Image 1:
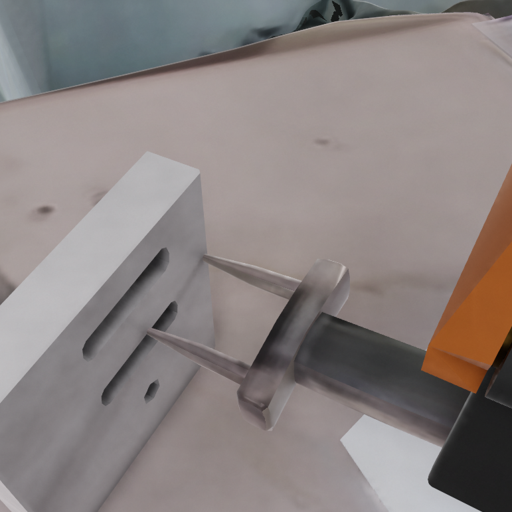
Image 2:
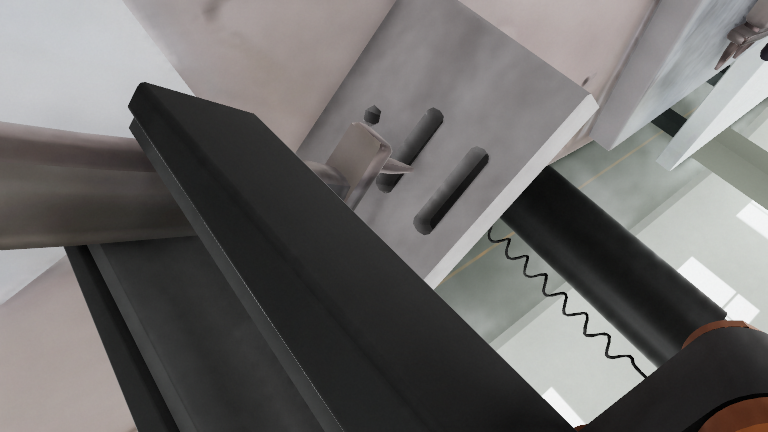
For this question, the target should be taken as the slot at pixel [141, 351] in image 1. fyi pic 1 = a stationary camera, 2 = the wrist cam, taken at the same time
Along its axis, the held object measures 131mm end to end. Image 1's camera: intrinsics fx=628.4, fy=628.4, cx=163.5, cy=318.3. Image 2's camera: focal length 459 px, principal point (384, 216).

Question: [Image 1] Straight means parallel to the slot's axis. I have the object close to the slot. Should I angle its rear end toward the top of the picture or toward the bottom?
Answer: Bottom

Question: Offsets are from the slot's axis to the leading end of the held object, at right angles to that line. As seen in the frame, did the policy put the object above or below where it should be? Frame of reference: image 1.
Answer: Above

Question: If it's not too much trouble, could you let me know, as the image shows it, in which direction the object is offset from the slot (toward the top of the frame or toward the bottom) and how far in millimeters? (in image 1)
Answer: Toward the top of the frame, 15.8 mm

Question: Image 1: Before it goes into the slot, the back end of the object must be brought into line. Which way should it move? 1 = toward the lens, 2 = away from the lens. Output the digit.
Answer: 2

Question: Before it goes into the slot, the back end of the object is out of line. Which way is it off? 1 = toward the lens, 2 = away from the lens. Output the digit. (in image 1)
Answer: 1

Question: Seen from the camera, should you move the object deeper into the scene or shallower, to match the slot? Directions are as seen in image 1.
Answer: Shallower
